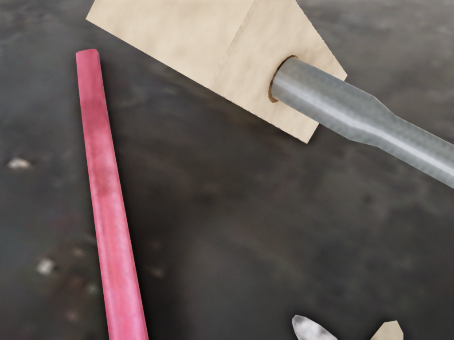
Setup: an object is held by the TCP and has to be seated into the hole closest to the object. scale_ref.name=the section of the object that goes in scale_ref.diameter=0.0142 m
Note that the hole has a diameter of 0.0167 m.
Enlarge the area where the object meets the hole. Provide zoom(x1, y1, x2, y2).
zoom(180, 0, 420, 240)
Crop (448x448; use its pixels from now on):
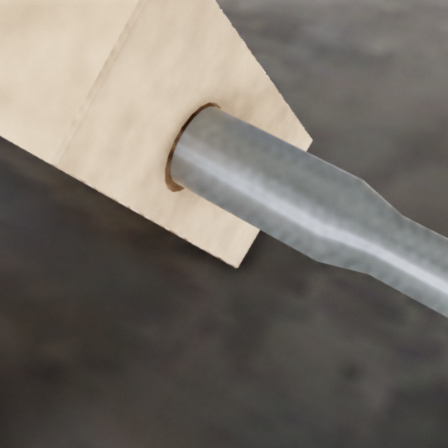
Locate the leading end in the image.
(196, 145)
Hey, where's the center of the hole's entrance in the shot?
(194, 148)
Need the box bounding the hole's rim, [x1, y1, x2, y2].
[164, 102, 222, 191]
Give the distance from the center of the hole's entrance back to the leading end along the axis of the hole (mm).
1.6
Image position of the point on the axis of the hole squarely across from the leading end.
(201, 151)
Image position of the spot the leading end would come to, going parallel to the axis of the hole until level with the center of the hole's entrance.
(188, 141)
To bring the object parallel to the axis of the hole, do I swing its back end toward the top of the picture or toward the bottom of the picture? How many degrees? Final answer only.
0.8° up
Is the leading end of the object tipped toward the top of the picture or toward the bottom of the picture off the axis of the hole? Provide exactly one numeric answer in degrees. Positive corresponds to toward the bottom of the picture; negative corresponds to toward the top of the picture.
-0.8
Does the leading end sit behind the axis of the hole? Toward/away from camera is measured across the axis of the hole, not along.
No
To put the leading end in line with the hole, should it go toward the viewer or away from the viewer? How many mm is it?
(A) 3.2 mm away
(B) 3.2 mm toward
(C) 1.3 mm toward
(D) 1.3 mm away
A
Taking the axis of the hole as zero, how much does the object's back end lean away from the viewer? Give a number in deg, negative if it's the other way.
0.2
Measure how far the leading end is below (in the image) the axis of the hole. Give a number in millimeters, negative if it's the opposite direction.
-0.5
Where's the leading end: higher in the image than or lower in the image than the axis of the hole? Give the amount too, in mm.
0.5 mm higher
